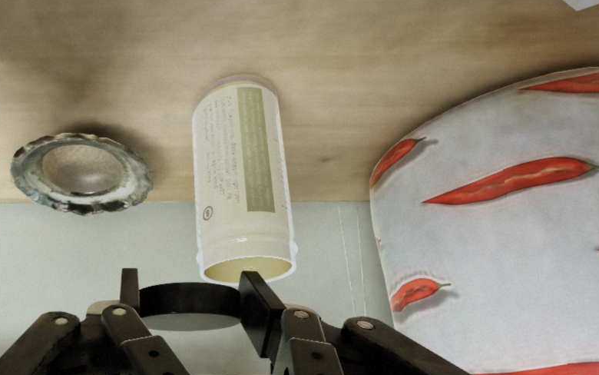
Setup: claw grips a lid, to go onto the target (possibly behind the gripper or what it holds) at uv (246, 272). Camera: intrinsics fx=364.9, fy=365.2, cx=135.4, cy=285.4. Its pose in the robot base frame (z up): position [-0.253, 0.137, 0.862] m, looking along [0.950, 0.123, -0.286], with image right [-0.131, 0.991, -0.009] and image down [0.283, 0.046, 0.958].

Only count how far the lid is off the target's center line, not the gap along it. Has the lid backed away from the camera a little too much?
No
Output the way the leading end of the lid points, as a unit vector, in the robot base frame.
[-0.02, 0.00, -1.00]
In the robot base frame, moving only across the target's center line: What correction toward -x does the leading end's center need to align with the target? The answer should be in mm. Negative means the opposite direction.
2
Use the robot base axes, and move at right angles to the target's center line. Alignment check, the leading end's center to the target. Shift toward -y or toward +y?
+y
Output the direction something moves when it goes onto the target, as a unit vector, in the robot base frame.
[0.00, 0.00, -1.00]
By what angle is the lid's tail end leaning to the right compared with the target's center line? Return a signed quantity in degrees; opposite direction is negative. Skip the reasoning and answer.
0
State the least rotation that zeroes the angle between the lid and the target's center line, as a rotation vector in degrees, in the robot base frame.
[0, -1, 0]
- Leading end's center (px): (185, 296)
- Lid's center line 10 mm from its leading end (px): (185, 317)
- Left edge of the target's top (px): (199, 275)
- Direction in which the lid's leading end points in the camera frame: [0.01, -0.96, 0.27]
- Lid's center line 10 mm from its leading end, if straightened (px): (185, 317)
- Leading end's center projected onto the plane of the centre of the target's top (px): (184, 270)
